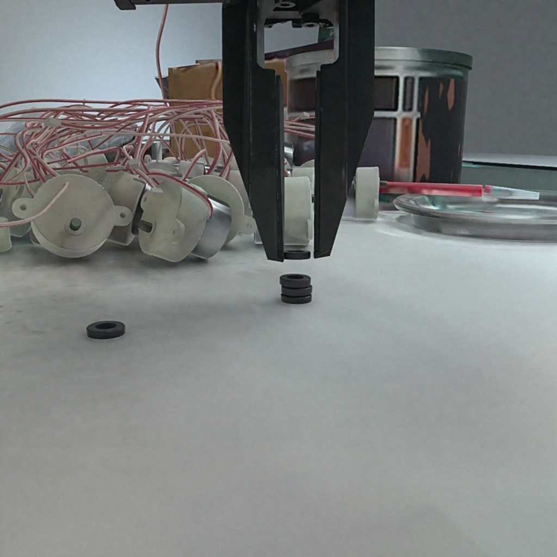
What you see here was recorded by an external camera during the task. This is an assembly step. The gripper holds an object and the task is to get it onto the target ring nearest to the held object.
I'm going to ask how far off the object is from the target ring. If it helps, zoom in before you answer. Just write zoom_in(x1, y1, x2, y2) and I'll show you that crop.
zoom_in(260, 220, 360, 320)
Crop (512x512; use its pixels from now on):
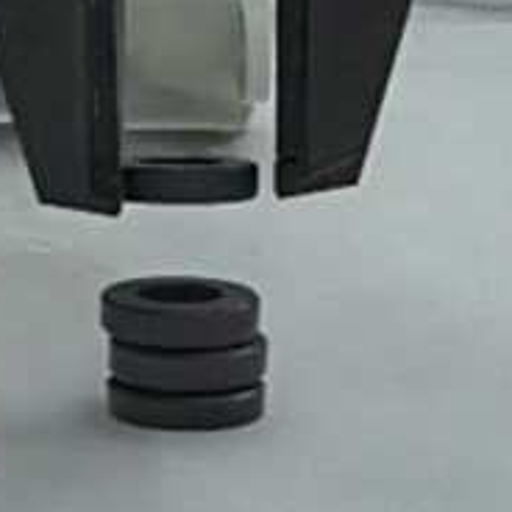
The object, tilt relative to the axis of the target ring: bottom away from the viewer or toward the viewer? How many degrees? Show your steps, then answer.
If it were straight, the object would be seen about 79° from end-on
It's seen about 84° from end-on
Its back end leans 84 - 79 = 5° away from the viewer, so its bottom points toward the viewer
So: Toward, 5°
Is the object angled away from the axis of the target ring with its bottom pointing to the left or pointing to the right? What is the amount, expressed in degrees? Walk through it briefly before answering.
Bottom at (178, 197)
10 mm back along its center line: (180, 27)
If it were straight, that would be at (181, 29)
The difference has a component of 0.7 px to the left
At about 17.09 px/mm, that's 0.7 / 17.09 = 0.0 mm
Its back end leans asin(0.0 / 10) = 0° that way
So: 0°
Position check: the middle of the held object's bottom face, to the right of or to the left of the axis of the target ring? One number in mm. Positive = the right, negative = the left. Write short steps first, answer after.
Bottom at (178, 197), target ring at (180, 292)
Gap along the axis ≈ 5.2 mm
Pushed straight on, it lands at (177, 283)
Its miss has a component of 2.8 px to the left
Scale that way ≈ 16.93 px/mm
Offset = 2.8 / 16.93 = 0.2 mm
So: -0.2
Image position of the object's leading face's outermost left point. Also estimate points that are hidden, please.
(98, 196)
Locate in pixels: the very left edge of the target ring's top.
(98, 291)
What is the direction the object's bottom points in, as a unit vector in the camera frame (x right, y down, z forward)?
[-0.01, 0.99, 0.13]
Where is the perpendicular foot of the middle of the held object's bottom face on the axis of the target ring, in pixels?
(181, 205)
